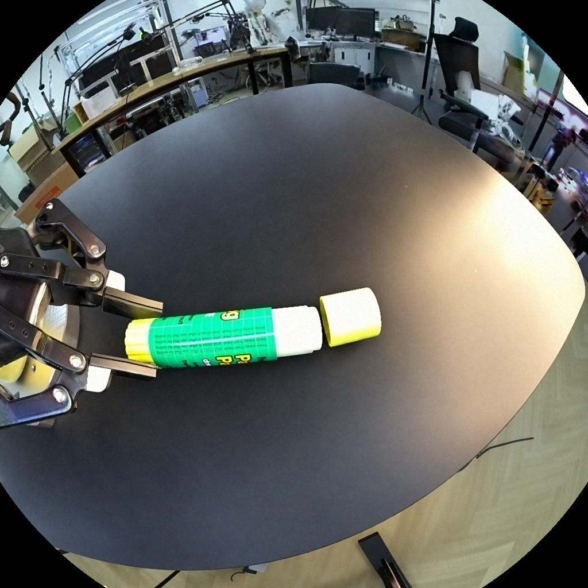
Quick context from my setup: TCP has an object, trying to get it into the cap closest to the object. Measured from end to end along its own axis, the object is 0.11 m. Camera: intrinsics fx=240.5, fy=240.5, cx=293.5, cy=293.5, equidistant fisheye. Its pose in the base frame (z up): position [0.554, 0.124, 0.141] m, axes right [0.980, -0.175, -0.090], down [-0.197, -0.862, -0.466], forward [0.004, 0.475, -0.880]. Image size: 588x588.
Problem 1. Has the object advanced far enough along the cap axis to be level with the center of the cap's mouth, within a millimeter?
No
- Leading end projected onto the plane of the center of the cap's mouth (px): (326,326)
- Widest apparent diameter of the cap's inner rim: 47 px
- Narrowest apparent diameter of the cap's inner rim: 5 px
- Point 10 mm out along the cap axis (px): (308,325)
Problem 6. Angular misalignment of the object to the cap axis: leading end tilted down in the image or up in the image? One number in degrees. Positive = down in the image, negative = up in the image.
4.5
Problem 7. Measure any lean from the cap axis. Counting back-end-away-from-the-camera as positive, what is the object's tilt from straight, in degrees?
-7.3 degrees
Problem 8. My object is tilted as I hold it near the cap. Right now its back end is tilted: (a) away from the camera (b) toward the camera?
b
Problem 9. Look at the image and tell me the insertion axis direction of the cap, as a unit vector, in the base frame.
[1.00, 0.00, 0.00]
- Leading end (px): (317,328)
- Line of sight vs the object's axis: 78.8°
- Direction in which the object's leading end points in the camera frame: [0.99, -0.10, 0.12]
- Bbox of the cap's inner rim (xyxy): [320, 299, 330, 345]
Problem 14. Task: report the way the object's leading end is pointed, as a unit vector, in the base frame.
[0.99, -0.03, -0.14]
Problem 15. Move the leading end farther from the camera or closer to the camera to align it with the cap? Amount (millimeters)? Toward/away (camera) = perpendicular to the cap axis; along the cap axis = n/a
Hard to tell from this view: probably between 4 mm closer and 19 mm farther. A closer look or another angle would help.
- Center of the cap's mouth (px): (325,322)
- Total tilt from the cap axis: 8.6°
